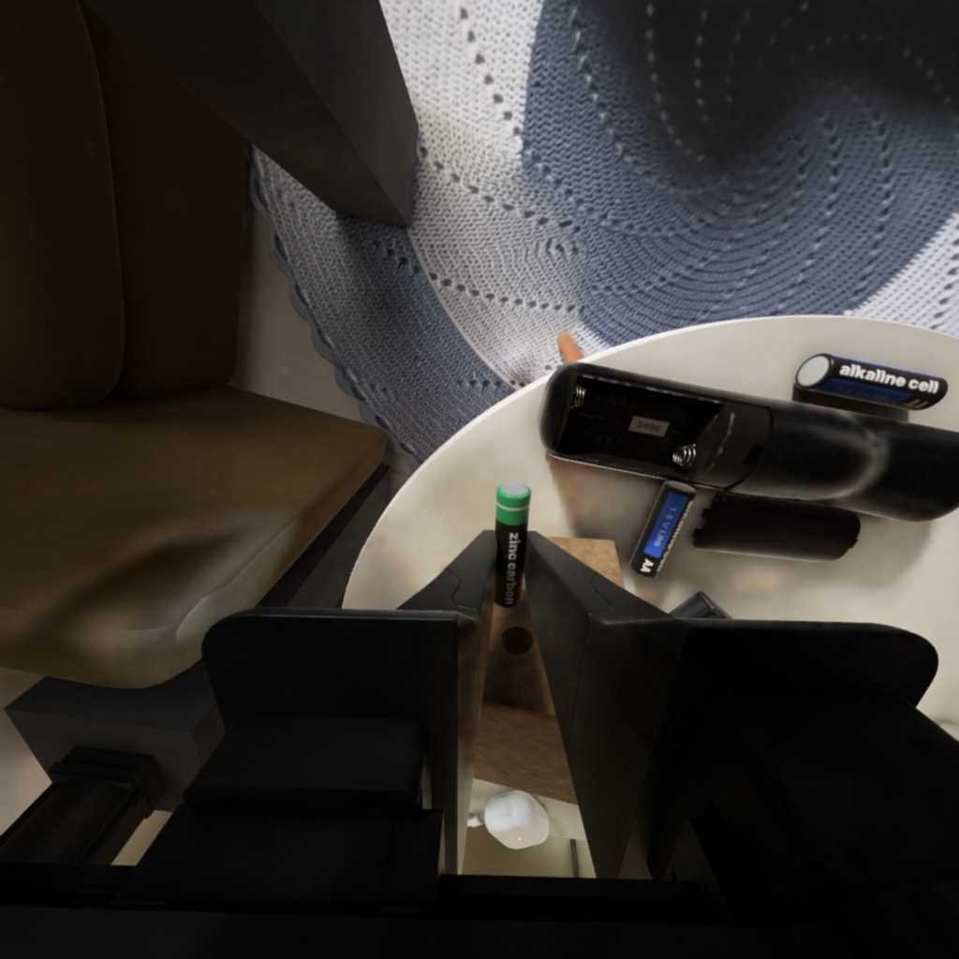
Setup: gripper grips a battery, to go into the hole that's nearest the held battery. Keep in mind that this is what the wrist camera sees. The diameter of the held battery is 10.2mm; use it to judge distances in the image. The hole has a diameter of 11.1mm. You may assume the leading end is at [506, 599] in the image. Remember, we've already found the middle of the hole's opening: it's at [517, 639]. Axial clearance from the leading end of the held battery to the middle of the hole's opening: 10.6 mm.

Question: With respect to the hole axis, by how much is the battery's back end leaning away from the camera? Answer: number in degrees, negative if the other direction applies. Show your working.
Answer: If it were straight, the battery would be seen about 46° from end-on
It's seen about 45° from end-on
Its back end leans 46 - 45 = 1° towards the camera, so its leading end points away from the camera
So: -1
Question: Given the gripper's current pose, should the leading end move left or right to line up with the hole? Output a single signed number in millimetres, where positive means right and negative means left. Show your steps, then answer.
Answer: Leading end at [506, 599], hole at [517, 639]
Gap along the axis ≈ 10.6 mm
Pushed straight in, it lands at [508, 621]
Its miss has a component of 7.6 px left
Scale that way ≈ 2.81 px/mm
Offset = 7.6 / 2.81 = 2.7 mm
So: 2.7
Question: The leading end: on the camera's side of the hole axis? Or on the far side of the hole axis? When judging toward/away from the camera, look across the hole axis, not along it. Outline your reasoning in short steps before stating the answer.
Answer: Leading end at [506, 599], hole at [517, 639]
Gap along the axis ≈ 10.6 mm
Pushed straight in, it lands at [508, 621]
Its miss has a component of 18.5 px away from the camera
Scale that way ≈ 2.34 px/mm
Offset = 18.5 / 2.34 = 7.9 mm
So: Far side
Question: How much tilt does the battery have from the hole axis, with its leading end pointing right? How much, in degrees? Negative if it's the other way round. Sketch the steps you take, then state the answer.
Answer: Leading end at [506, 599]
30 mm back along its center line: [511, 528]
If it were straight, that would be at [500, 527]
The difference has a component of 10.5 px right
At about 3.16 px/mm, that's 10.5 / 3.16 = 3.3 mm
Its back end leans asin(3.3 / 30) = 6° that way, so its leading end points left
So: -6
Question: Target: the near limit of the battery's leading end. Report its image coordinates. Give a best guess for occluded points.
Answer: [506, 611]
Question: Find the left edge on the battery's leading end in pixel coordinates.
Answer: [492, 599]
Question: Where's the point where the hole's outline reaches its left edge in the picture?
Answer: [500, 640]
